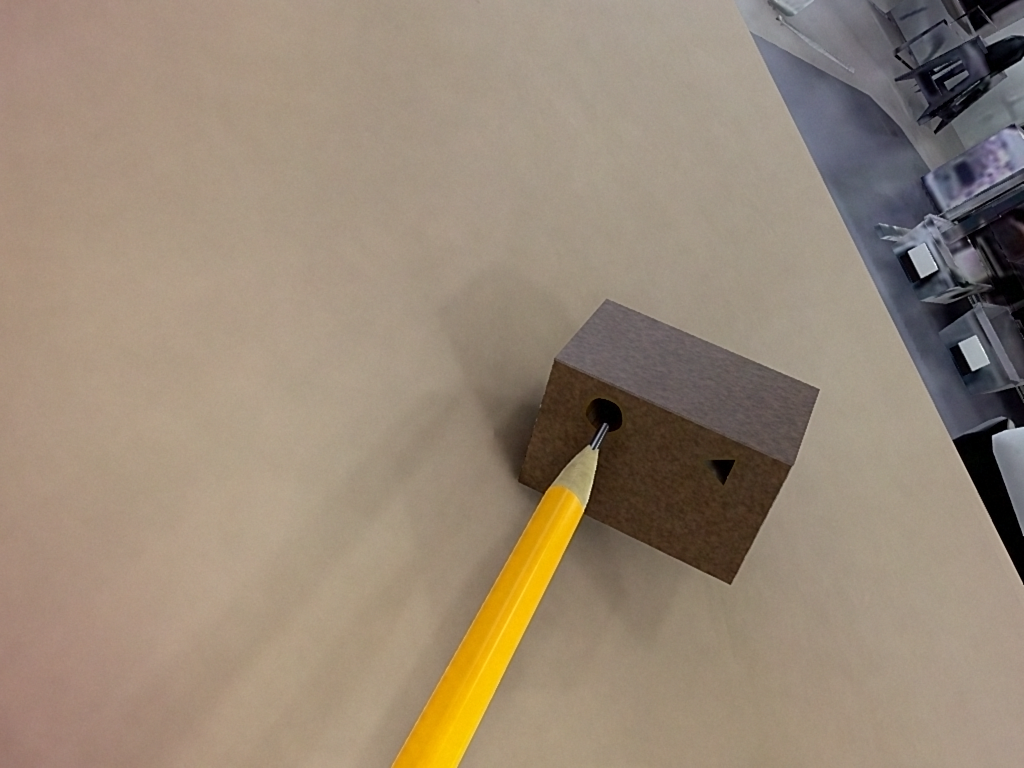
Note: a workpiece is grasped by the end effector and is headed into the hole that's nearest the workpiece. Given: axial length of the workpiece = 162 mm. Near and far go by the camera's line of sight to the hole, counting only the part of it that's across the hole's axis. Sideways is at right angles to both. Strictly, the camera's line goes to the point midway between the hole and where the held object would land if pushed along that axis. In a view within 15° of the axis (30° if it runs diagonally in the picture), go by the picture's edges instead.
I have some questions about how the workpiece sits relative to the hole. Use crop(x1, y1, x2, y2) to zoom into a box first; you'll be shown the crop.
crop(540, 360, 670, 490)
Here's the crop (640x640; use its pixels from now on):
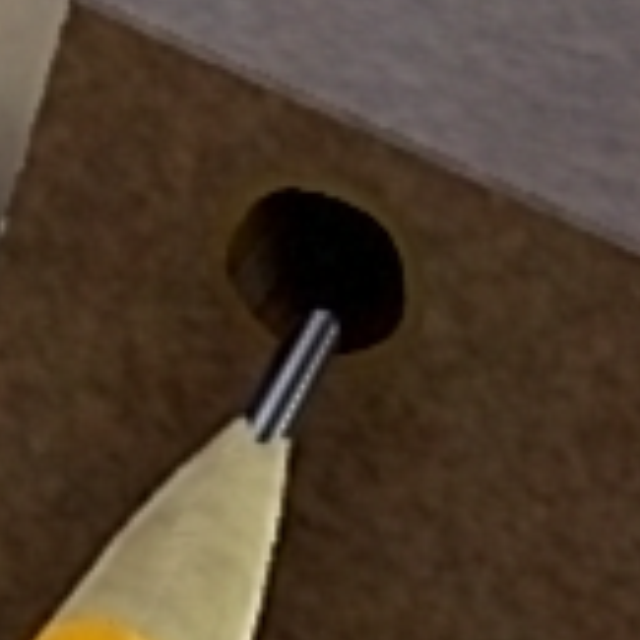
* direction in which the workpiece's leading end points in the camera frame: [0.36, -0.49, 0.80]
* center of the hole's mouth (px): (316, 273)
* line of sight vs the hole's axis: 36.0°
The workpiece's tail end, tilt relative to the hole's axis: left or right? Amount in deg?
3.9° right
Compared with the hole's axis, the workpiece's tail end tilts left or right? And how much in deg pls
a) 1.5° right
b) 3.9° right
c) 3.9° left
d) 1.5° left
b
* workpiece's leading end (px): (324, 315)
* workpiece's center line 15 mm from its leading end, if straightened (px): (183, 520)
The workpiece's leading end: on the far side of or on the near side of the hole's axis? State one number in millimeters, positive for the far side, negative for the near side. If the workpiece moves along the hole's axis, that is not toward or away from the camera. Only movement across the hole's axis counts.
1.1
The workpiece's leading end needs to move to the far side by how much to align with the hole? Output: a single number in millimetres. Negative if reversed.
-1.1
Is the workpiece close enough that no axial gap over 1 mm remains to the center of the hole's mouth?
yes
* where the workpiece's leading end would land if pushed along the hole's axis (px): (328, 310)
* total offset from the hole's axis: 1.6 mm
